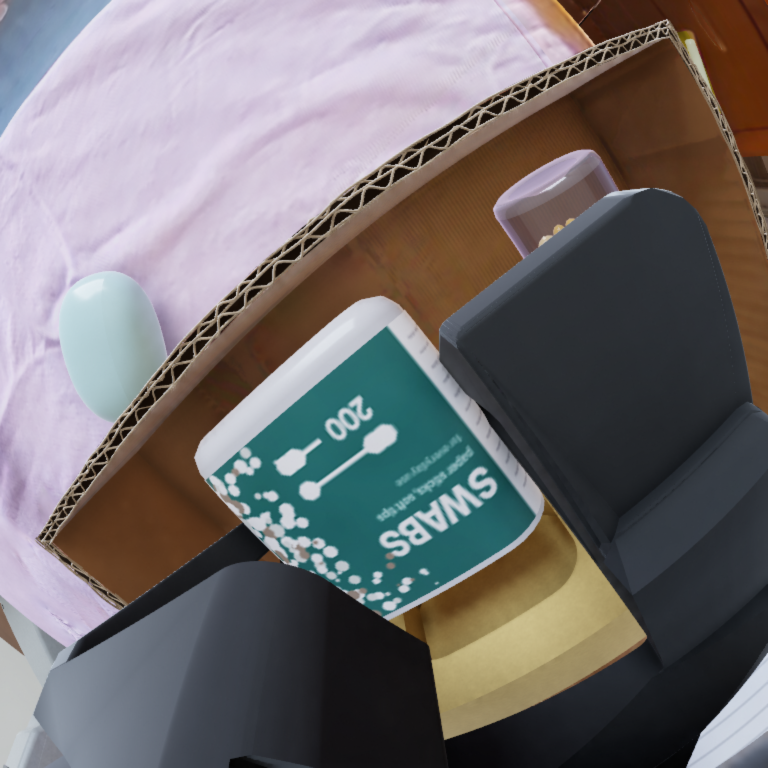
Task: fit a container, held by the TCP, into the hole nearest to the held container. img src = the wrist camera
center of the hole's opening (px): [480, 578]
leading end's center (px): [438, 543]
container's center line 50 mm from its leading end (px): [317, 409]
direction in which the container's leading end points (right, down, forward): [0.63, 0.76, 0.12]
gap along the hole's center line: 27.5 mm
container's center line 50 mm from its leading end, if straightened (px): [308, 428]
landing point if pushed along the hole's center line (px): [486, 582]
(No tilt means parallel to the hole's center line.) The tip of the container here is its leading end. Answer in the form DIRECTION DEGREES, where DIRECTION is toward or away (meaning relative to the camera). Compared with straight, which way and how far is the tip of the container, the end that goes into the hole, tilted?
toward 11
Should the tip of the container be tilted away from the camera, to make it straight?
Yes
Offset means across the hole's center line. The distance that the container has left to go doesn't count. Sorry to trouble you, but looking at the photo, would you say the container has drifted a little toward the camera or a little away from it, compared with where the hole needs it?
toward
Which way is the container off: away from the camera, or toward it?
toward
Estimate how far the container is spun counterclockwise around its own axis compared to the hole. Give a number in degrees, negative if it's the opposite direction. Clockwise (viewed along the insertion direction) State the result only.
-2
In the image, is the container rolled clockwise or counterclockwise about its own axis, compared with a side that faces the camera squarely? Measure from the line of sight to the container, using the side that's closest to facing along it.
clockwise
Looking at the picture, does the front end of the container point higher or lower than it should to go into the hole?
lower
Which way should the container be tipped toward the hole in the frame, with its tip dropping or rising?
rising
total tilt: 12 degrees
